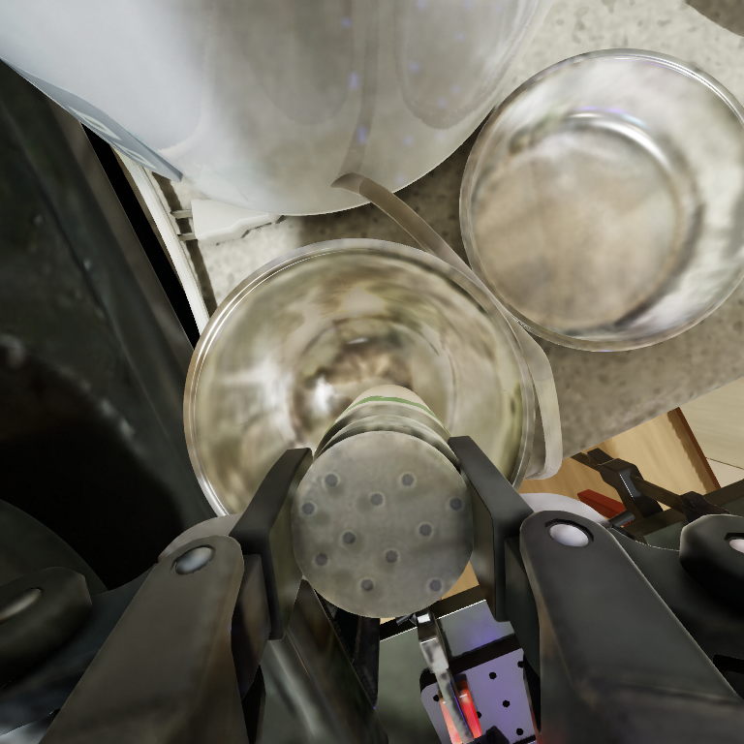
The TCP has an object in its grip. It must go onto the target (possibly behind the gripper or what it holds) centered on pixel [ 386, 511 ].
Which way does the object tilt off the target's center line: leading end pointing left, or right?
left
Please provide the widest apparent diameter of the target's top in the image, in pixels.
178
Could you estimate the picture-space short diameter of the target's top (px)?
171
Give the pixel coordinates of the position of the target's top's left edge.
(298, 505)
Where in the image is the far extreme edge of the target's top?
(382, 597)
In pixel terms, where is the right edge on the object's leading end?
(469, 519)
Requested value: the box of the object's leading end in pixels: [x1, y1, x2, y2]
[294, 430, 469, 601]
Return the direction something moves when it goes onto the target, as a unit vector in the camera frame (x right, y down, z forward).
[0.06, -0.03, 1.00]
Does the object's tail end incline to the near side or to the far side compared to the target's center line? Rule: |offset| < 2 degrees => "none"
none
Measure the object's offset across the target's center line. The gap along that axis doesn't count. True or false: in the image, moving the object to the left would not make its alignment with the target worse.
False
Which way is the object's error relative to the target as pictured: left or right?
Left
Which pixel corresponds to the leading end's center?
(381, 516)
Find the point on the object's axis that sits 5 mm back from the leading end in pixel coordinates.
(382, 528)
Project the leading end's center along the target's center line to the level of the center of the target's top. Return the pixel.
(382, 510)
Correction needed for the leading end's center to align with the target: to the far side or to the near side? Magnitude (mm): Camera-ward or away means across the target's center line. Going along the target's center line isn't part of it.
0.1 mm to the far side
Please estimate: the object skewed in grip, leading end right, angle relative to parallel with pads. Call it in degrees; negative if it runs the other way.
-1
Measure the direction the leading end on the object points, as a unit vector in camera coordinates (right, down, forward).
[0.00, -0.03, 1.00]
